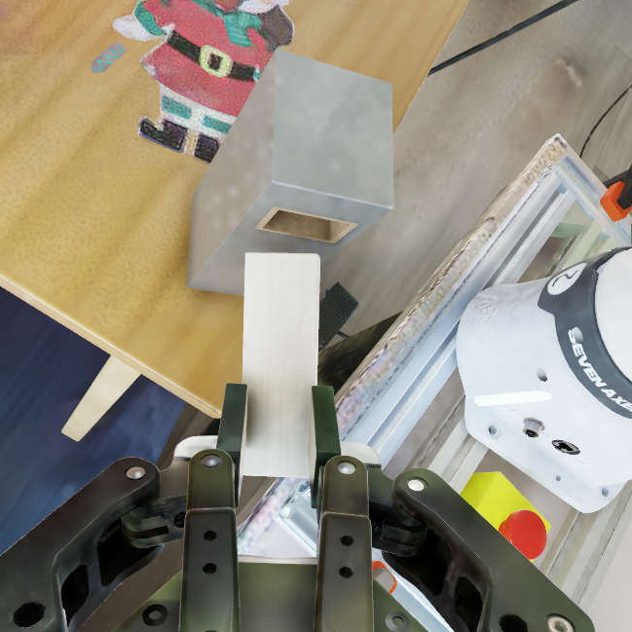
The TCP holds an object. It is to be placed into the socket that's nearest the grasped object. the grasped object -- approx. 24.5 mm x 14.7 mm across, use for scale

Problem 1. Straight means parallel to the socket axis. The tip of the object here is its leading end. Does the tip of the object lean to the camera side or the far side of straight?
It leans to the camera side, by 16°.
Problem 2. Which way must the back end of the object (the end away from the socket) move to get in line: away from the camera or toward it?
Toward it
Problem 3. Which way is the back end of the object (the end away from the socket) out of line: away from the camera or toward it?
Away from the camera
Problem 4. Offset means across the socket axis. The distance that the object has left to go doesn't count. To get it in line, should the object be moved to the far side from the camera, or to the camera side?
To the camera side, 7.7 mm.
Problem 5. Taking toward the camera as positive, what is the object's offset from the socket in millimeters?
-7.7 mm
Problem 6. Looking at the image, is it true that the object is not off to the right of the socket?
Yes
